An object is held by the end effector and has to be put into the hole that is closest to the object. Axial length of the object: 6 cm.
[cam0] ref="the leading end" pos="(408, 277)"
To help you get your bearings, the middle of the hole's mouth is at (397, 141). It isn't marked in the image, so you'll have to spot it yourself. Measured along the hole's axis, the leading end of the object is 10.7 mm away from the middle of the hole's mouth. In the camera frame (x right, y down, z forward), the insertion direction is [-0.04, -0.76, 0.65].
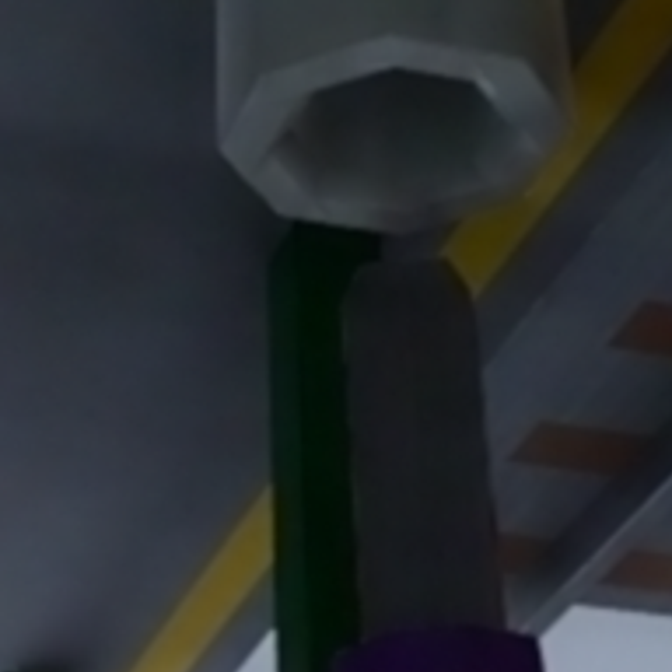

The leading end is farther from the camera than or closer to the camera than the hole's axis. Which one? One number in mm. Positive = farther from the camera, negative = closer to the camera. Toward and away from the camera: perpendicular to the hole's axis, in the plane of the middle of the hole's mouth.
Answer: -0.7
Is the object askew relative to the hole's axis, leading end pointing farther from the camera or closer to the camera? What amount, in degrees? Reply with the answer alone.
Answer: 5° closer
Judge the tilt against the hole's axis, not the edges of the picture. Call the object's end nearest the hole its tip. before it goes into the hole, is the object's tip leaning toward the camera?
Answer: yes
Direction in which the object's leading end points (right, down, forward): [-0.06, -0.82, 0.57]
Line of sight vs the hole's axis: 56°
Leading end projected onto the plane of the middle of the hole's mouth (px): (399, 135)
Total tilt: 5°
